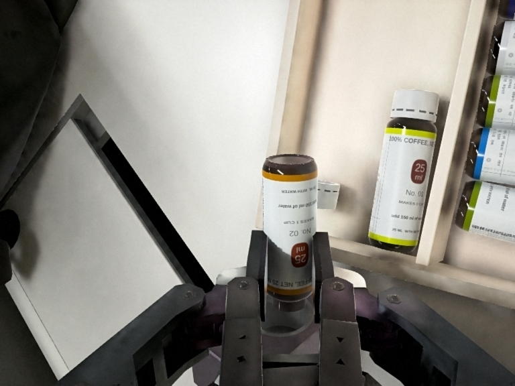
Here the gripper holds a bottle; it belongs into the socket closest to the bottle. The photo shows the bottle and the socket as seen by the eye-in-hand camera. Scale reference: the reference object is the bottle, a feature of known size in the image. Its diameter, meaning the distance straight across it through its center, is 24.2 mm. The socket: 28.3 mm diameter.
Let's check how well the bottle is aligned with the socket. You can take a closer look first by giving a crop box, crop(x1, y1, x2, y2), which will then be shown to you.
crop(160, 100, 440, 380)
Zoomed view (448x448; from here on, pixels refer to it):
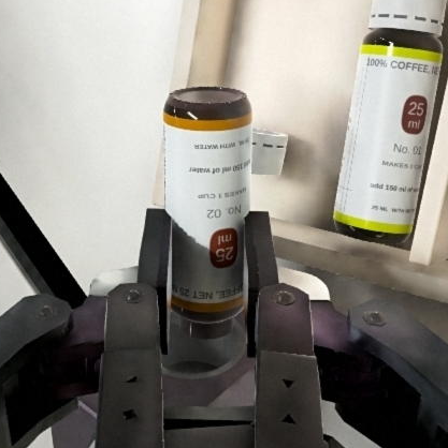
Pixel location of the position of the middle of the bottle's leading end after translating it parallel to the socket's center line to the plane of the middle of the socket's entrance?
(206, 335)
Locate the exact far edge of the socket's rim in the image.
(191, 308)
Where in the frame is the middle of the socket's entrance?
(191, 339)
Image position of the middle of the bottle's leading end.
(206, 324)
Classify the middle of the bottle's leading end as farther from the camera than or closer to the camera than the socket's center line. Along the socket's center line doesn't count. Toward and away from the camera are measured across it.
farther
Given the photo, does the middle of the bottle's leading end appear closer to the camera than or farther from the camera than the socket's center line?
farther
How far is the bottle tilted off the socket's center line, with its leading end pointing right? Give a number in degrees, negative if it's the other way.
-1
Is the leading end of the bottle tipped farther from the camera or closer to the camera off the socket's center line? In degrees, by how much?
closer, 9 degrees
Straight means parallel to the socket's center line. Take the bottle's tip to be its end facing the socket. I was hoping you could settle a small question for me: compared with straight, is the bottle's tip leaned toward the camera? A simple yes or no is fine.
Yes
